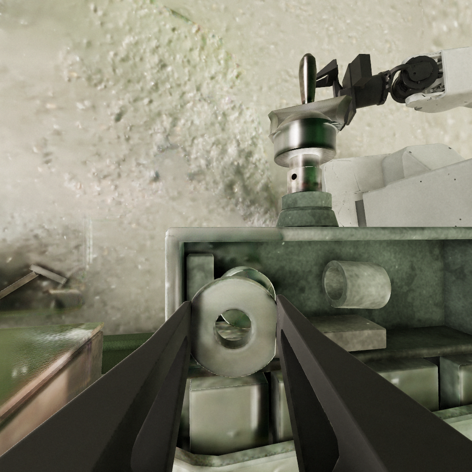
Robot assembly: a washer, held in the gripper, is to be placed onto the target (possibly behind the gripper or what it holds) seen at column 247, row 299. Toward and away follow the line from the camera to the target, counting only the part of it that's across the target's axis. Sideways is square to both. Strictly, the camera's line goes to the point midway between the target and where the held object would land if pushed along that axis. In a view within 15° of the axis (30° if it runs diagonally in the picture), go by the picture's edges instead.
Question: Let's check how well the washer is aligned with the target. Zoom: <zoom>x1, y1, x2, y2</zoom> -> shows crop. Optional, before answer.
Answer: <zoom>140, 190, 320, 370</zoom>
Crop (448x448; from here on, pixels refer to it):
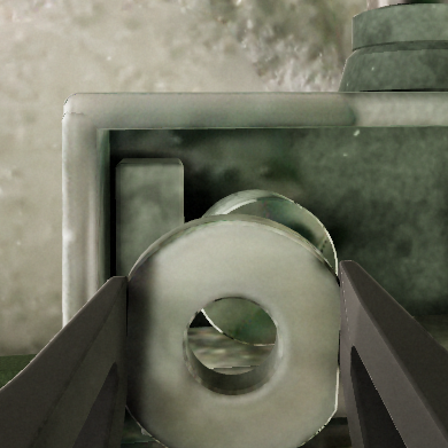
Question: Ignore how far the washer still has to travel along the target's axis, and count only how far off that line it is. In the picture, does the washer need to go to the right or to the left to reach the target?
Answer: It needs to go to the right.
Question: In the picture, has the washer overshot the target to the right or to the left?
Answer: It has overshot to the left.
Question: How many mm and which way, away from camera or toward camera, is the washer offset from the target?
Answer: 7 mm toward the camera.
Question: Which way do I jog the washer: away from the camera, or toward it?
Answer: away
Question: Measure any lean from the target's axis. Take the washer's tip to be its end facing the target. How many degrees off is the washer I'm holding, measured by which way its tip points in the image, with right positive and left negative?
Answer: 8°
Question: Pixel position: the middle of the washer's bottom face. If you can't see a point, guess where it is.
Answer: (232, 329)
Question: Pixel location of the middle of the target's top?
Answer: (266, 272)
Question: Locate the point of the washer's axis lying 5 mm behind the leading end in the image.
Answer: (232, 341)
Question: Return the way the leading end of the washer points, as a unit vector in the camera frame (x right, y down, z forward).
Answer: [-0.01, -0.05, 1.00]
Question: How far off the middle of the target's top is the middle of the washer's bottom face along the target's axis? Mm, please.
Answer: 42 mm
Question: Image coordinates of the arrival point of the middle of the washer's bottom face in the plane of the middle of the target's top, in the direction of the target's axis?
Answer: (212, 273)
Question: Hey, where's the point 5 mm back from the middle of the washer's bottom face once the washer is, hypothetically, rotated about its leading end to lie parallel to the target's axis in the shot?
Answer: (235, 339)
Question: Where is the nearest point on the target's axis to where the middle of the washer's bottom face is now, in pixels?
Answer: (306, 326)
